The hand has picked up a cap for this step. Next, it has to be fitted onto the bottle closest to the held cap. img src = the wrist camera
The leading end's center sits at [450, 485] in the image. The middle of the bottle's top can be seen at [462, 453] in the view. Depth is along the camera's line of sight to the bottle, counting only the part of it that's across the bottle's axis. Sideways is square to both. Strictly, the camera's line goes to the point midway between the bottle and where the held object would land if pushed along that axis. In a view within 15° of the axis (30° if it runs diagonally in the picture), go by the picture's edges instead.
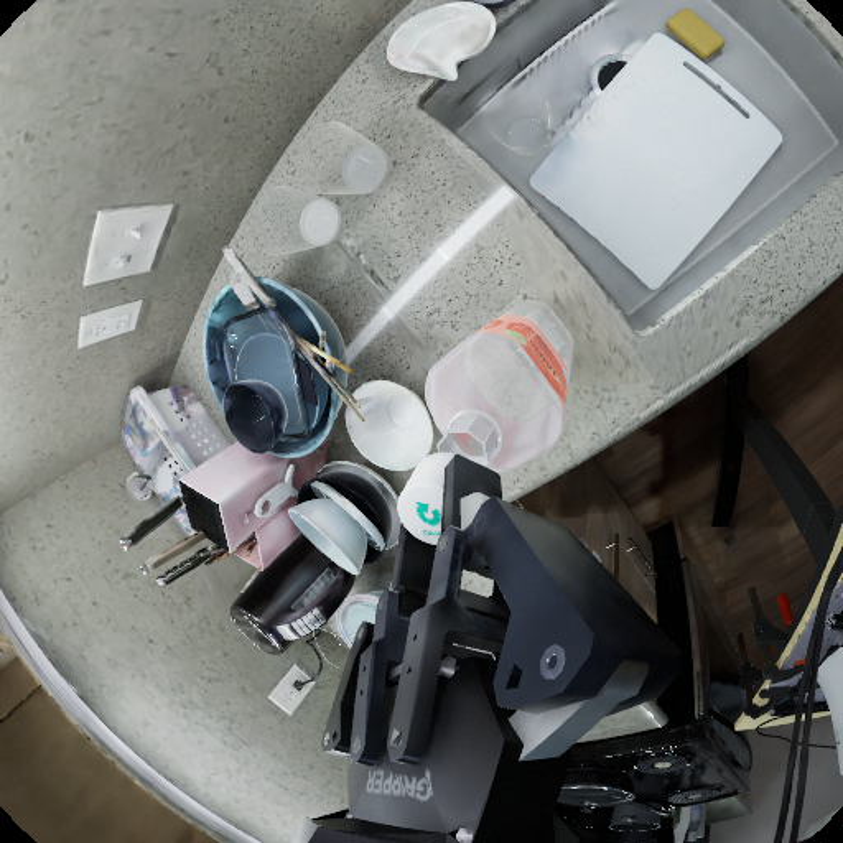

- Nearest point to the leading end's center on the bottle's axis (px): [439, 486]
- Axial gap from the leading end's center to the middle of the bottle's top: 31.9 mm
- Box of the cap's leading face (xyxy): [415, 451, 487, 516]
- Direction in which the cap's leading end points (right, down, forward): [0.36, -0.39, 0.85]
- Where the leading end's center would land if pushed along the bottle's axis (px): [471, 452]

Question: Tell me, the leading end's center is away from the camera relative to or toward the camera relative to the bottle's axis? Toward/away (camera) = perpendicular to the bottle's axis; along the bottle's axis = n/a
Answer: Toward

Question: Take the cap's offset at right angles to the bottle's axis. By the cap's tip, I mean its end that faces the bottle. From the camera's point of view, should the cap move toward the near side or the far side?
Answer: Toward the far side.

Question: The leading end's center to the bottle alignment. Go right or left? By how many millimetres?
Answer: Left, 3.5 mm

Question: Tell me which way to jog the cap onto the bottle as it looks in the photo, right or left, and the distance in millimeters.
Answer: Left, 3.5 millimeters
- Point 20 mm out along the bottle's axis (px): [448, 473]
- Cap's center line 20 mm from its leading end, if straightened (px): [433, 511]
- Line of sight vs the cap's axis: 37 degrees
